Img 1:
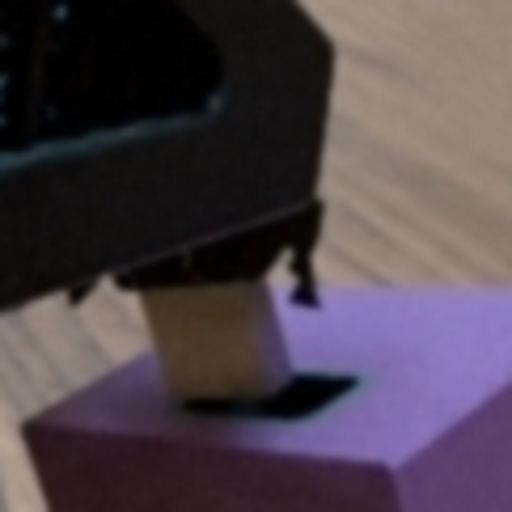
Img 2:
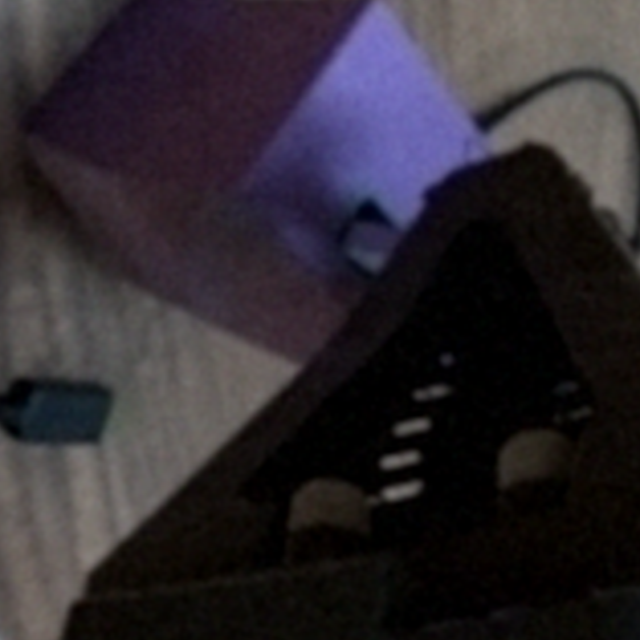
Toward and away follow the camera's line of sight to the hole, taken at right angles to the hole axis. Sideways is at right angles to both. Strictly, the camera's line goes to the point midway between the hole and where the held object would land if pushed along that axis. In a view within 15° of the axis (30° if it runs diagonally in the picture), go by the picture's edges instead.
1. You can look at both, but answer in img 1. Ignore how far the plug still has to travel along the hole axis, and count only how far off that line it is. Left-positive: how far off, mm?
3.2 mm

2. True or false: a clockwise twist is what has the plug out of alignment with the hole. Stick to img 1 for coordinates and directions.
False

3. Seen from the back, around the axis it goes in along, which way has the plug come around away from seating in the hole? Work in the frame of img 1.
Counterclockwise
